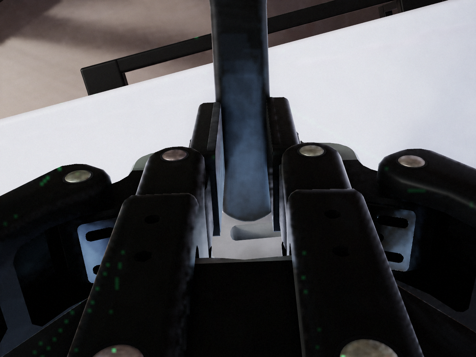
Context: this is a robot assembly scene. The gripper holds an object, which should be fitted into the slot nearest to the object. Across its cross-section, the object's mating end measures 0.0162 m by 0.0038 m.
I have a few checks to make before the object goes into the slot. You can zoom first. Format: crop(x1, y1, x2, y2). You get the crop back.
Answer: crop(120, 20, 360, 260)
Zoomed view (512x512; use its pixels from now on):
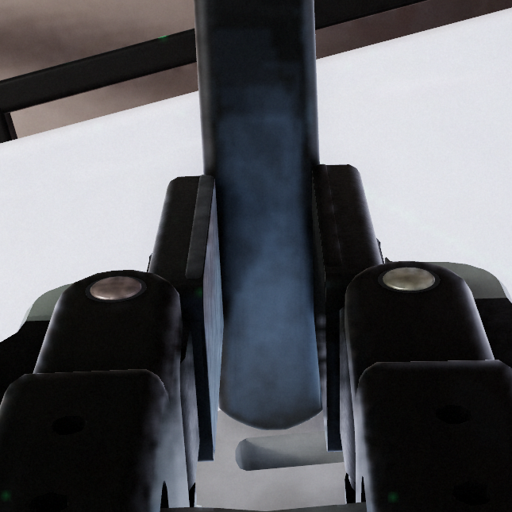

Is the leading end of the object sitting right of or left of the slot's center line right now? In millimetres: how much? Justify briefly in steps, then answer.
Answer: Leading end at (273, 427), slot at (305, 448)
Gap along the axis ≈ 4.0 mm
Pushed straight in, it lands at (275, 449)
Its miss has a component of 29.8 px left
Scale that way ≈ 6.68 px/mm
Offset = 29.8 / 6.68 = 4.5 mm
Final answer: Left, 4.5 mm

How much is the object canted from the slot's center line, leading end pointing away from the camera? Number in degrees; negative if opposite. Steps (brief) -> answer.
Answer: If it were straight, the object would be seen about 58° from end-on
It's seen about 56° from end-on
Its rear end leans 58 - 56 = 2° towards the camera, so its leading end points away from the camera
Final answer: 2

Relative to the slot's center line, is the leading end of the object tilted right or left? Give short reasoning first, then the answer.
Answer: Leading end at (273, 427)
50 mm back along its center line: (259, 96)
If it were straight, that would be at (238, 95)
The difference has a component of 21.0 px right
At about 7.9 px/mm, that's 21.0 / 7.9 = 2.7 mm
Its rear end leans asin(2.7 / 50) = 3° that way, so its leading end points left
Final answer: Left

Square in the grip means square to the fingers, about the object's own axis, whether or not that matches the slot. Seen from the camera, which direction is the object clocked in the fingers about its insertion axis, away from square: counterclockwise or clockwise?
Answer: clockwise

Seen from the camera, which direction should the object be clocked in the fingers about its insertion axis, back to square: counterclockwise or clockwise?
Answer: counterclockwise
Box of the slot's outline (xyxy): [235, 427, 377, 470]
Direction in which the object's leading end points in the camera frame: [0.05, 0.87, 0.48]
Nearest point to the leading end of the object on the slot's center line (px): (303, 426)
